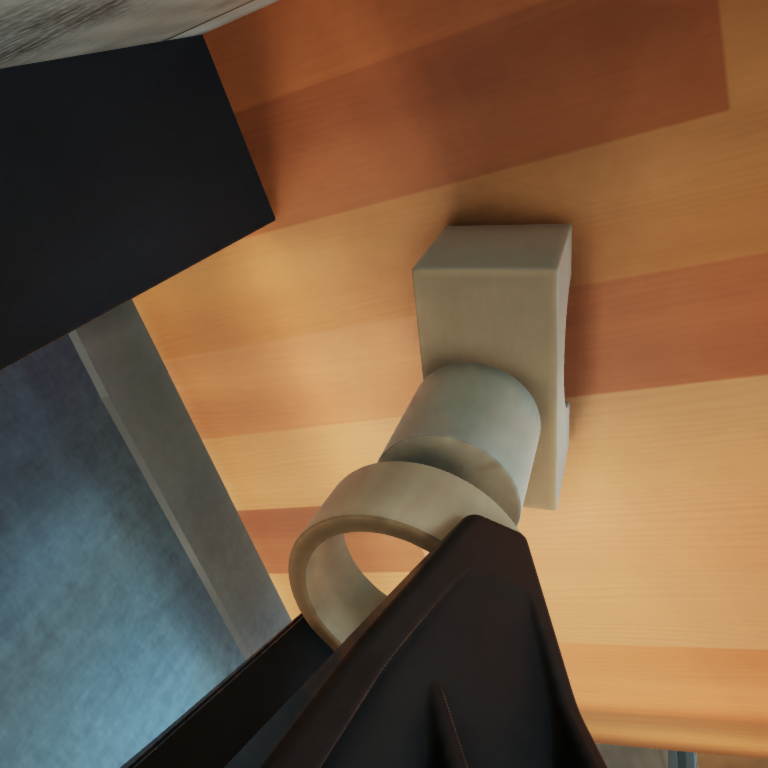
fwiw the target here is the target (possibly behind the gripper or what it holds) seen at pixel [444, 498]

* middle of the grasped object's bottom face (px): (424, 551)
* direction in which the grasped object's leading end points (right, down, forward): [0.39, -0.48, 0.79]
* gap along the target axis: 8.9 mm
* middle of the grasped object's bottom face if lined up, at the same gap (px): (432, 530)
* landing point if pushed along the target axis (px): (436, 519)
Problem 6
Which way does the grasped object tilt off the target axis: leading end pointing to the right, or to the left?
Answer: right
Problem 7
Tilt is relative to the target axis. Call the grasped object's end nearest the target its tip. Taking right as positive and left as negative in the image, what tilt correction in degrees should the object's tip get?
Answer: -5°
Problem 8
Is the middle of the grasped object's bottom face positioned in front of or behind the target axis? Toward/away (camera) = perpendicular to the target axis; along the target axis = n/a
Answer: behind
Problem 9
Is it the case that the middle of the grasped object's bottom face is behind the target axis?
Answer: yes
